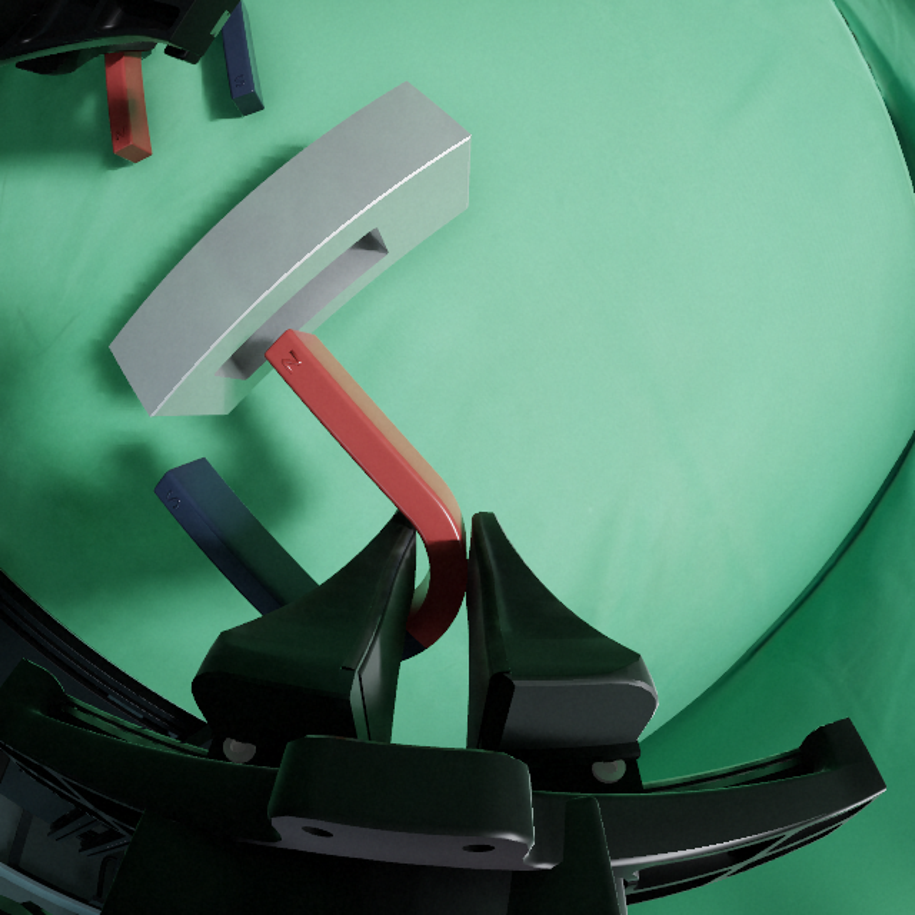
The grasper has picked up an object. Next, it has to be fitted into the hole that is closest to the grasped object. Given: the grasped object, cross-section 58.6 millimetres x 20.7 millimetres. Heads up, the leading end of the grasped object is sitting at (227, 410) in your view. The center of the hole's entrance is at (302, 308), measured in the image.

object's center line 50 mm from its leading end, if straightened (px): (346, 560)

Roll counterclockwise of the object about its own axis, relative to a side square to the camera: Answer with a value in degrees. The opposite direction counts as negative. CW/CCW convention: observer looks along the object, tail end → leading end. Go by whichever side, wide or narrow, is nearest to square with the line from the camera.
25.5
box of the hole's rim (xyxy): [212, 225, 389, 380]

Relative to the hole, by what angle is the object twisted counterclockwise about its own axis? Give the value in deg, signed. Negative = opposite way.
3.3

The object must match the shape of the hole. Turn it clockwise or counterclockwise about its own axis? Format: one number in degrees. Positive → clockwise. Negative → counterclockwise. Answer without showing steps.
3.3

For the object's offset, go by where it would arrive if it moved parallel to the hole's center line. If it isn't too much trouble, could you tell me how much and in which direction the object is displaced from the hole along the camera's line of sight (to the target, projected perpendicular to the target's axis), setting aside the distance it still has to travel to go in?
4.7 mm toward the camera

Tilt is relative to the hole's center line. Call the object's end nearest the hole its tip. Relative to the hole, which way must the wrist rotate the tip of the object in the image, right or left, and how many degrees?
Right, 2.4 degrees

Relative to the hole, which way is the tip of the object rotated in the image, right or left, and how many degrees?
Left, 2.4 degrees
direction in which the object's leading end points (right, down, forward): [-0.66, -0.74, -0.14]

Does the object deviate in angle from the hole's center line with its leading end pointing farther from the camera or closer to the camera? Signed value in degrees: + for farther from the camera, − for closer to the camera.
-3.3
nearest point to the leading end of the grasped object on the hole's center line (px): (326, 337)
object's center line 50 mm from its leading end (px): (353, 552)
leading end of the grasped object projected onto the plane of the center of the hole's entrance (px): (204, 378)
